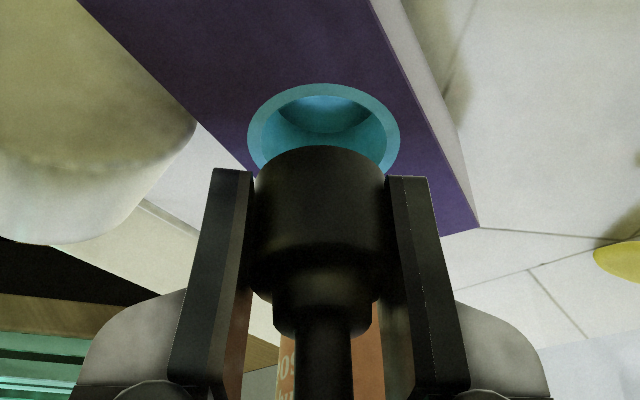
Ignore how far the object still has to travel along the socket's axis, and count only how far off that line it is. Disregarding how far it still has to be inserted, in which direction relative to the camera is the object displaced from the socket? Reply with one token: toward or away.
toward

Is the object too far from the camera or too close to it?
Too close to the camera, by 4 mm.
